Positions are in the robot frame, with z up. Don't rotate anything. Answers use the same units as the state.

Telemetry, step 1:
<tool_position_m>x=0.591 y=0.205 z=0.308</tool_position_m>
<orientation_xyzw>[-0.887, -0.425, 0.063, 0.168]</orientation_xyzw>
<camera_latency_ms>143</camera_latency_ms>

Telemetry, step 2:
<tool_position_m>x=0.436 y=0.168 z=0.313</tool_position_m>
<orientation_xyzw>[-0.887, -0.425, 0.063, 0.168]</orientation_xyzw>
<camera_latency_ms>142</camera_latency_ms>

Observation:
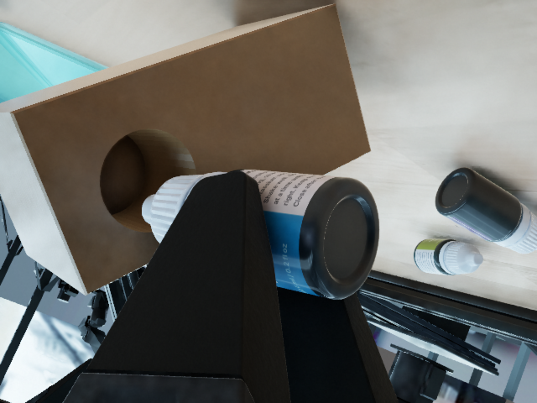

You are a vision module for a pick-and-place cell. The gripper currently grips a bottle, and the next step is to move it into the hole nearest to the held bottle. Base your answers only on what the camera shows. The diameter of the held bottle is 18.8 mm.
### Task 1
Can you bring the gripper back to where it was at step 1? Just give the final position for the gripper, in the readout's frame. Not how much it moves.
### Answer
x=0.591 y=0.205 z=0.308
